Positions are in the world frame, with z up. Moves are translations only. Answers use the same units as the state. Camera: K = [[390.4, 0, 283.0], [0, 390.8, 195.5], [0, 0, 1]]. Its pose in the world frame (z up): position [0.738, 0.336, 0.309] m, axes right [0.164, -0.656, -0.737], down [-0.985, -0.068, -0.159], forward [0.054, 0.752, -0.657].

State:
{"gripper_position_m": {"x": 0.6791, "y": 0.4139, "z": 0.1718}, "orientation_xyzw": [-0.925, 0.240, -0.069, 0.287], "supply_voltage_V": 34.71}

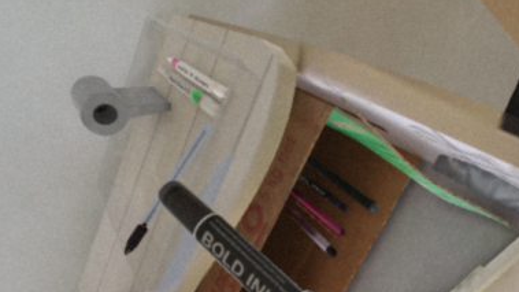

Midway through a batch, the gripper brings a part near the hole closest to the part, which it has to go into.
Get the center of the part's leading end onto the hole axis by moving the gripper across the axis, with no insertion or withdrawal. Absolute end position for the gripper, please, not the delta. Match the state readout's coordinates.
{"x": 0.6712, "y": 0.4174, "z": 0.1705}
